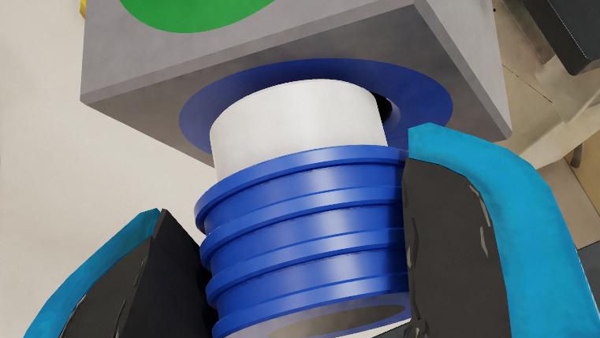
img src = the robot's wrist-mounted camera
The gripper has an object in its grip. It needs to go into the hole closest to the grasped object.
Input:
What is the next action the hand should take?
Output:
Swing the object's rear end 8 degrees left, pivoting on its leading end. Shift the object 4.5 mm right and 16.5 mm farther from the camera. Then guide it straight in.
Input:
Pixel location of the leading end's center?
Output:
x=292, y=119
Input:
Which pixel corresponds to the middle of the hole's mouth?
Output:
x=315, y=123
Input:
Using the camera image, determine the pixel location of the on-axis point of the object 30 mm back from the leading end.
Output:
x=325, y=272
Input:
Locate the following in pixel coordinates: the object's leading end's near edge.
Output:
x=289, y=79
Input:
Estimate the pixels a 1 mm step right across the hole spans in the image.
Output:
4.7
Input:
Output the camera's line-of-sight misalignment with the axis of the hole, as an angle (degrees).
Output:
67 degrees
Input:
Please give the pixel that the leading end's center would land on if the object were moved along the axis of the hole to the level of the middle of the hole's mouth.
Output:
x=291, y=90
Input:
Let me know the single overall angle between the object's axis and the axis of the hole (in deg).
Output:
9 degrees
